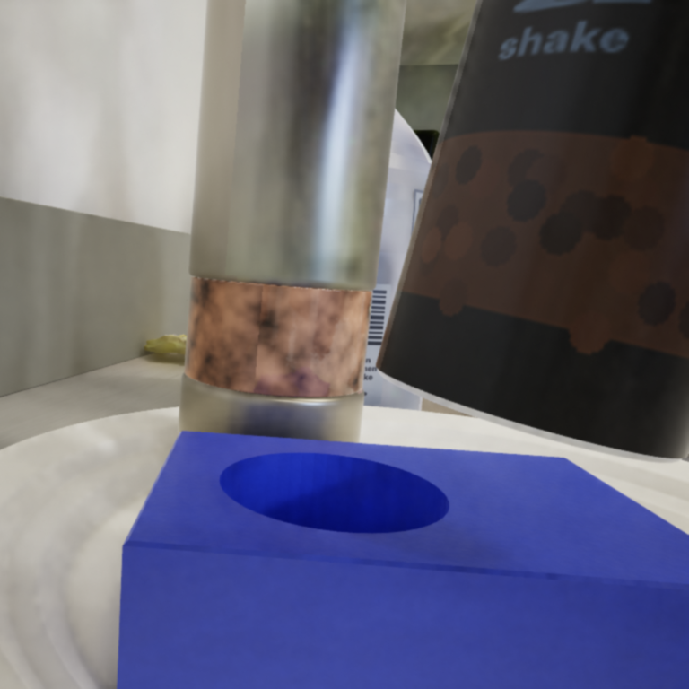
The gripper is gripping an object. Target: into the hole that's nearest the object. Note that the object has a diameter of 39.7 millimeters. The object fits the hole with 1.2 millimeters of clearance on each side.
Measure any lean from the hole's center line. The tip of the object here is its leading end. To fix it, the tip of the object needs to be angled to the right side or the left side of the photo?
It needs to be angled to the right side.

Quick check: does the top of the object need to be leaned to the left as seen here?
Yes.

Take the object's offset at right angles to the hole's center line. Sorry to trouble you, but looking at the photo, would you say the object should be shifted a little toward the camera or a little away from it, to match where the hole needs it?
away

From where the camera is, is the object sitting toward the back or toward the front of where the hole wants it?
front

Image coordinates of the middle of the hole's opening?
[331, 485]

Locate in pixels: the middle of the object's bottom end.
[515, 410]

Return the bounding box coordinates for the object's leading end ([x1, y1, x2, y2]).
[374, 368, 685, 467]

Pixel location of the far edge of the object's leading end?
[498, 391]

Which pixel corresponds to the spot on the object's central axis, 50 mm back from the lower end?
[629, 41]

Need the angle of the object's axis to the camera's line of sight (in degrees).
83°

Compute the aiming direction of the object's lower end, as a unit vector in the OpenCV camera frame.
[-0.23, 0.96, 0.13]

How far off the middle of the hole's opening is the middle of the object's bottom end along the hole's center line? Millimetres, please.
22.3 mm

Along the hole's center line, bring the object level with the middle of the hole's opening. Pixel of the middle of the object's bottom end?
[497, 562]

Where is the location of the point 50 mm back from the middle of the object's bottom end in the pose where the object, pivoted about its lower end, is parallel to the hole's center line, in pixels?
[558, 32]
